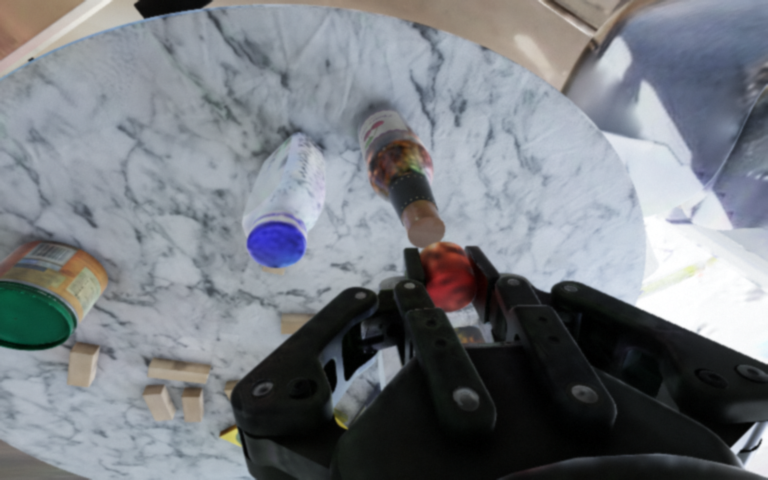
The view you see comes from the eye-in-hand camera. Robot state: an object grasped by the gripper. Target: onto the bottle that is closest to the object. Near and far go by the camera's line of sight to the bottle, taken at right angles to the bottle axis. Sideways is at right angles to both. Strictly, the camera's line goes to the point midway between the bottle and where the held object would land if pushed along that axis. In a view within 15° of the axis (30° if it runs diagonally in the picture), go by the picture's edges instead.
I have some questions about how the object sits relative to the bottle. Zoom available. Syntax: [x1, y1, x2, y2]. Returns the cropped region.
[380, 190, 500, 310]
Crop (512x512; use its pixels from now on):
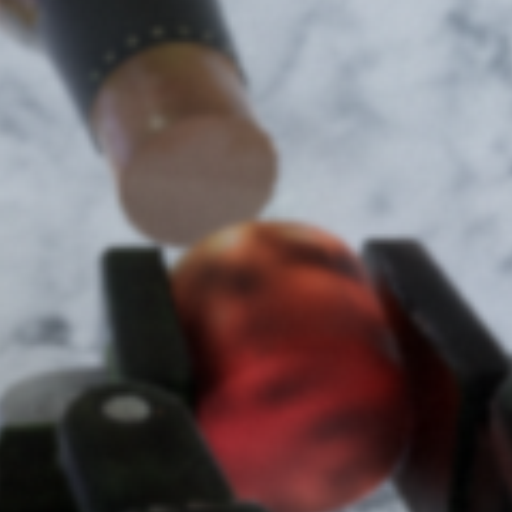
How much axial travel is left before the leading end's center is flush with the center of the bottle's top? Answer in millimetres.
26.0 mm
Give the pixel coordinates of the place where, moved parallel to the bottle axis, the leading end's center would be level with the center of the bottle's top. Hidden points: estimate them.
(204, 183)
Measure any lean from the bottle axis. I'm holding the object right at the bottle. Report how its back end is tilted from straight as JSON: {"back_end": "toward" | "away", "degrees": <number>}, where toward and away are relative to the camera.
{"back_end": "toward", "degrees": 5.1}
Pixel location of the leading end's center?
(260, 312)
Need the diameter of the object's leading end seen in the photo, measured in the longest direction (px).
226 px
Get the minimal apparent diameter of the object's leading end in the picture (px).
176 px
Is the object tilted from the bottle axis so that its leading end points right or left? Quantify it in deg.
Right, 4.0 deg
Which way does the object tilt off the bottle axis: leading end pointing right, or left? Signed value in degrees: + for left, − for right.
-4.0
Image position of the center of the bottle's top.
(200, 184)
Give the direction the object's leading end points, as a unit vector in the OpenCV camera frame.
[-0.04, -0.55, 0.84]
